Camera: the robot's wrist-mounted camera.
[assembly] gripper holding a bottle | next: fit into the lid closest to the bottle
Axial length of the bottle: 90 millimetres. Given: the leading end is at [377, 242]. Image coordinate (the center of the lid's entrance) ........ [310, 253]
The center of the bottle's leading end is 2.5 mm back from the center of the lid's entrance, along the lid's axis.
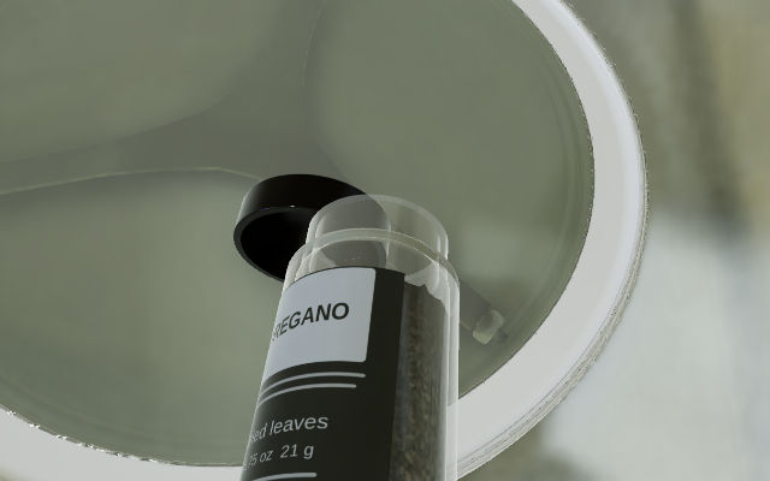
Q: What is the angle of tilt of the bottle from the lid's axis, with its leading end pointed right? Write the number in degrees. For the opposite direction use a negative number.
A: -1

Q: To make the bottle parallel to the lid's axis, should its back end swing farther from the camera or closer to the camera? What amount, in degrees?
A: Farther, 6°

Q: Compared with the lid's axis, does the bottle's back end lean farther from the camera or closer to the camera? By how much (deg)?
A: Closer, 6°

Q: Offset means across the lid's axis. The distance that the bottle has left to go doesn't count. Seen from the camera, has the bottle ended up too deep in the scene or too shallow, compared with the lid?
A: Too shallow

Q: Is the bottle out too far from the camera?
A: No

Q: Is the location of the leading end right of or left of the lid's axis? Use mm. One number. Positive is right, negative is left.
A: 18

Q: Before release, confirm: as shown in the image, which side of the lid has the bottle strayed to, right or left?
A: Right
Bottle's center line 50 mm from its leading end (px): [357, 420]
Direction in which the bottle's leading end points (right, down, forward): [0.08, -0.78, 0.63]
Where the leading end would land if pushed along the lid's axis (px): [378, 234]
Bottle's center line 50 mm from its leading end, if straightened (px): [351, 427]
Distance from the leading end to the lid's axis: 24 mm
